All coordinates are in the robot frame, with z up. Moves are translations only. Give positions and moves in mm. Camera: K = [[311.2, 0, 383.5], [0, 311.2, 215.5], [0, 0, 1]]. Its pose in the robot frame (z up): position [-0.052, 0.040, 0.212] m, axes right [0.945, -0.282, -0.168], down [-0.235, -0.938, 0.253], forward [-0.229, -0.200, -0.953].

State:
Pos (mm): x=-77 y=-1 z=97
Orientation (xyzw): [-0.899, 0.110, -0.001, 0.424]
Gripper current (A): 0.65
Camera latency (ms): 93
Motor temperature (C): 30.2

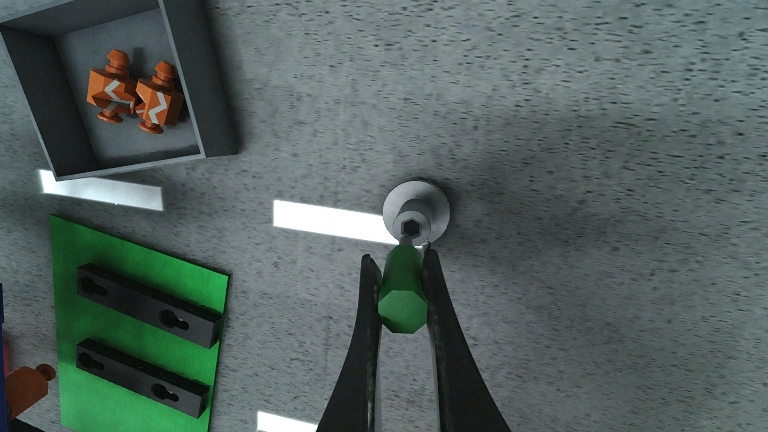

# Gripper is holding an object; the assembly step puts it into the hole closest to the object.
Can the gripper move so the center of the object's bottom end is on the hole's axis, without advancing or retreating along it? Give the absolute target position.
x=-75 y=0 z=97

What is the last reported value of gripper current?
0.65 A

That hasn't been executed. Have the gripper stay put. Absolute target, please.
x=-77 y=-1 z=97
